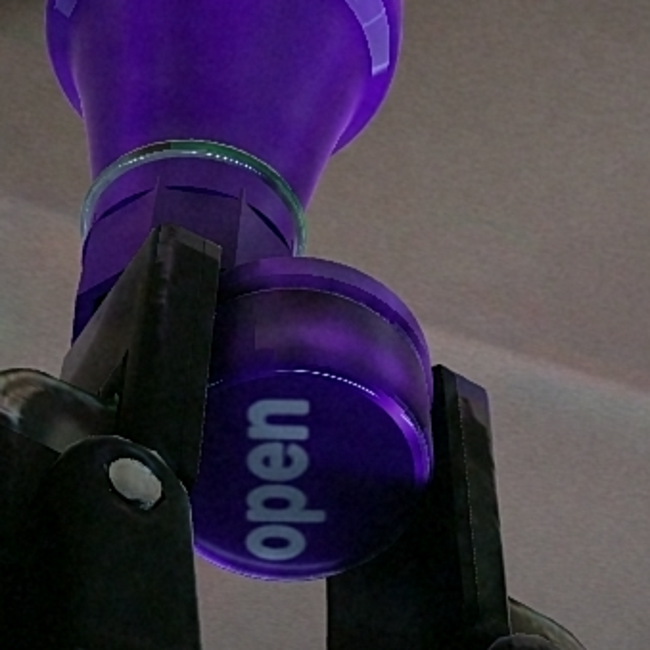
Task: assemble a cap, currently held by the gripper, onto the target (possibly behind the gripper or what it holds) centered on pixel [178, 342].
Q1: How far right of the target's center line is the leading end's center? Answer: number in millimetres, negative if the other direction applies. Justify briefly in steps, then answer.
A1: Leading end at (293, 373), target at (178, 342)
Gap along the axis ≈ 3.7 mm
Pushed straight on, it lands at (294, 349)
Its miss has a component of 116.5 px right
Scale that way ≈ 9.33 px/mm
Offset = 116.5 / 9.33 = 12.5 mm
=> +12.5
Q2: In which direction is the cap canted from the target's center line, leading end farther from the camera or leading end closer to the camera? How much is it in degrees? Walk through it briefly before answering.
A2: Leading end at (293, 373)
10 mm back along its center line: (291, 432)
If it were straight, that would be at (288, 443)
The difference has a component of 10.9 px closer to the camera
At about 6.92 px/mm, that's 10.9 / 6.92 = 1.6 mm
Its back end leans asin(1.6 / 10) = 9° that way, so its leading end points farther from the camera
=> 9° farther
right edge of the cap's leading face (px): (429, 386)
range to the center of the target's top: 18.2 cm
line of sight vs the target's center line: 44°
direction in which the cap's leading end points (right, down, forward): [-0.04, -0.46, 0.89]
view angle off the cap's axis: 36°
